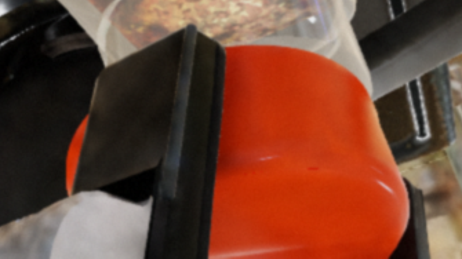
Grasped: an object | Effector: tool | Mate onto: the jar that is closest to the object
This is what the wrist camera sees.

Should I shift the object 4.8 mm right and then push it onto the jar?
Not yet. Swing the object's tail end 8 deg farther from the camera, pivoting on its leading end. Then make that move, and guide it straight on.

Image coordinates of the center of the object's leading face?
(228, 154)

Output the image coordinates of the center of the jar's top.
(247, 121)

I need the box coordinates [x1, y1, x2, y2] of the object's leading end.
[67, 43, 373, 239]

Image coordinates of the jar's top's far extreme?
(258, 179)

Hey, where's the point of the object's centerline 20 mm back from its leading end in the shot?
(249, 252)

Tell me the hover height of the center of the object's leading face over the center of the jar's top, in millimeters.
5.9 mm

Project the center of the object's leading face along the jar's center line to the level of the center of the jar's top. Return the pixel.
(223, 127)

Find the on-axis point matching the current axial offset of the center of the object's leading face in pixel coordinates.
(254, 148)
